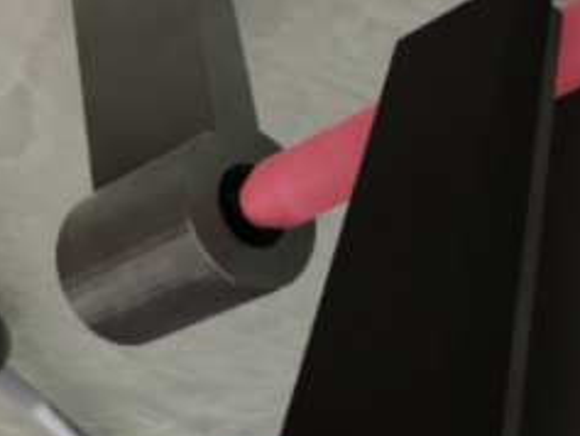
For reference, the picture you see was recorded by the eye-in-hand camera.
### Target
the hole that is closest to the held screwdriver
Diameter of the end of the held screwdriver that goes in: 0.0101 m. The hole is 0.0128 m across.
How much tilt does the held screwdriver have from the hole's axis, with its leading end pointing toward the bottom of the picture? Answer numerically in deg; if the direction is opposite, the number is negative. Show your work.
Leading end at (258, 203)
10 mm back along its center line: (307, 180)
If it were straight, that would be at (307, 180)
The difference has a component of 0.3 px toward the top of the picture
At about 7.58 px/mm, that's 0.3 / 7.58 = 0.0 mm
Its back end leans asin(0.0 / 10) = 0° that way
=> 0

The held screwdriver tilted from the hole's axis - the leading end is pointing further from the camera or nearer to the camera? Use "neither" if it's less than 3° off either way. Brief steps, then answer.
Leading end at (258, 203)
10 mm back along its center line: (307, 180)
If it were straight, that would be at (307, 180)
The difference has a component of 0.4 px further from the camera
At about 5.14 px/mm, that's 0.4 / 5.14 = 0.1 mm
Its back end leans asin(0.1 / 10) = 1° that way, so its leading end points nearer to the camera
=> neither

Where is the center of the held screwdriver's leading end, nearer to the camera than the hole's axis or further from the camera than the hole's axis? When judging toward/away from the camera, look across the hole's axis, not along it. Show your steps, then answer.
Leading end at (258, 203), hole at (253, 205)
Gap along the axis ≈ 5.9 mm
Pushed straight in, it lands at (231, 216)
Its miss has a component of 24.3 px nearer to the camera
Scale that way ≈ 5.12 px/mm
Offset = 24.3 / 5.12 = 4.7 mm
=> Nearer
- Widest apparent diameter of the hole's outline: 90 px
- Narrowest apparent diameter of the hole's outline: 63 px
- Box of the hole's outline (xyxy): [218, 163, 286, 248]
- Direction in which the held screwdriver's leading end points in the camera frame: [-0.68, 0.40, 0.62]
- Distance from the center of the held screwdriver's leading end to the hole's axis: 4.7 mm
